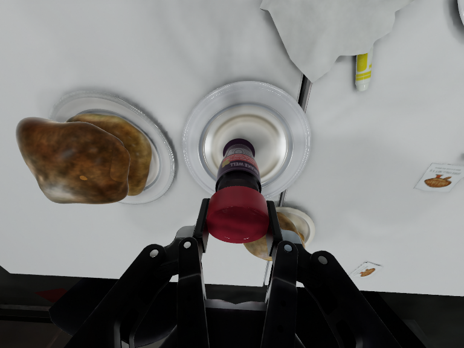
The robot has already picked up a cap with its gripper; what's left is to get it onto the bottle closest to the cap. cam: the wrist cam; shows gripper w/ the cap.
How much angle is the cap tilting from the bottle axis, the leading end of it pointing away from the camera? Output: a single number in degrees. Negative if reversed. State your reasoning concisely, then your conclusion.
If it were straight, the cap would be seen about 42° from end-on
It's seen about 50° from end-on
Its back end leans 50 - 42 = 8° further from the camera, so its leading end points nearer to the camera
Answer: -8

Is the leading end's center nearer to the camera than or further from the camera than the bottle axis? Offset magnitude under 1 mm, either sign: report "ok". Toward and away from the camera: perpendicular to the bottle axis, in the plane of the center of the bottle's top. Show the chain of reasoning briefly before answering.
Leading end at (237, 206), bottle at (238, 197)
Gap along the axis ≈ 19.3 mm
Pushed straight on, it lands at (237, 193)
Its miss has a component of 4.2 px nearer to the camera
Scale that way ≈ 0.82 px/mm
Offset = 4.2 / 0.82 = 5.1 mm
Answer: Nearer
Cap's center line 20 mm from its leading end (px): (237, 227)
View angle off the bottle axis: 38°
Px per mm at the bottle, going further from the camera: 0.8
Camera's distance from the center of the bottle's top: 16.2 cm
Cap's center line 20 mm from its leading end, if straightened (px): (237, 224)
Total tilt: 9°
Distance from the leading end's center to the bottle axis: 5.1 mm
